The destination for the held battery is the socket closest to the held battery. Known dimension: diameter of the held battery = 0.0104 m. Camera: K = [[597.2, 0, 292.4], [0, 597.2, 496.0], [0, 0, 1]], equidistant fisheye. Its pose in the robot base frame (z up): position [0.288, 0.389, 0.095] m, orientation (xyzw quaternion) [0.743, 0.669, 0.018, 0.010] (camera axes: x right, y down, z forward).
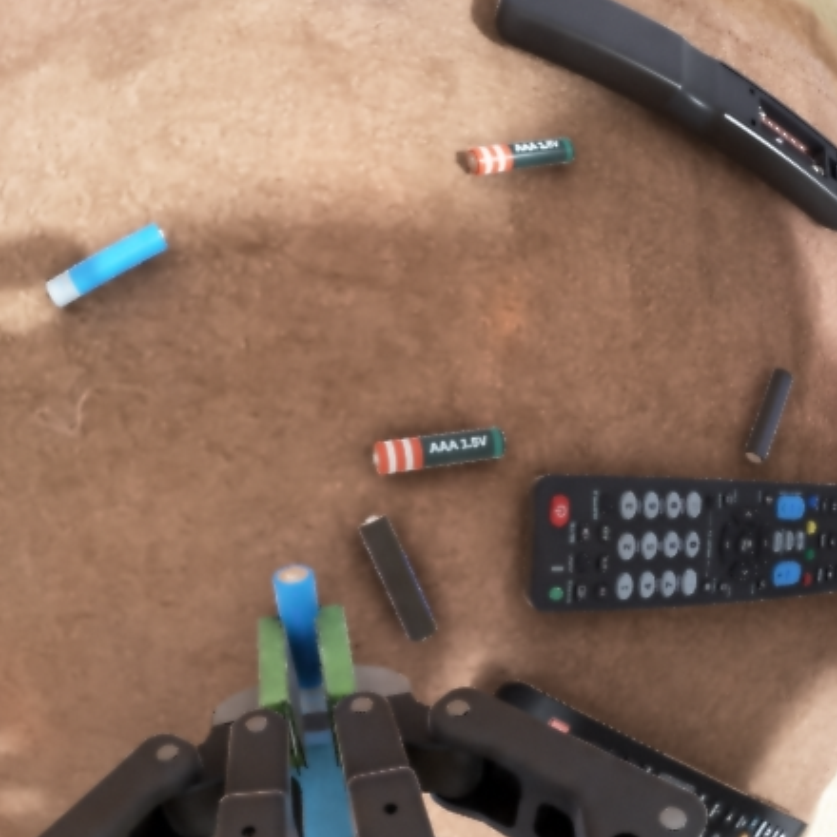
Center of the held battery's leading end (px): [313, 699]
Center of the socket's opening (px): [316, 721]
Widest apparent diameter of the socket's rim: 49 px
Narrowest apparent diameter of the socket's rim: 19 px
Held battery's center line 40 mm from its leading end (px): [294, 585]
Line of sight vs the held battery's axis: 48 degrees
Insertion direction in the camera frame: [0.10, 0.99, 0.04]
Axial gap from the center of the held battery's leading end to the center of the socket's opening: 6.0 mm
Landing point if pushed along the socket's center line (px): [315, 718]

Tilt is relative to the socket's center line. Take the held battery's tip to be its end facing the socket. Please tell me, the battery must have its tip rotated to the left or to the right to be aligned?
To the left.

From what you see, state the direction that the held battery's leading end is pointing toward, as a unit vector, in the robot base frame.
[0.94, 0.04, -0.35]

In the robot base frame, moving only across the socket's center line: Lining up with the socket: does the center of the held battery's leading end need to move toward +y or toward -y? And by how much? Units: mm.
+y, 0.3 mm

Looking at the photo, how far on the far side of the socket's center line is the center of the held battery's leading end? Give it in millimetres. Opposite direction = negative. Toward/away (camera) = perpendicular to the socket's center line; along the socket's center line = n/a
2.4

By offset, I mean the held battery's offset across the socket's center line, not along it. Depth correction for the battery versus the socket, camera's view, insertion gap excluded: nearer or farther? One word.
nearer

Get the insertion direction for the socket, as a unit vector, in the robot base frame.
[1.00, 0.00, 0.00]

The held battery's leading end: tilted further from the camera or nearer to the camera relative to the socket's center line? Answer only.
Further

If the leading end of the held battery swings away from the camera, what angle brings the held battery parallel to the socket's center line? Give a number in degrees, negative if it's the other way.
-21
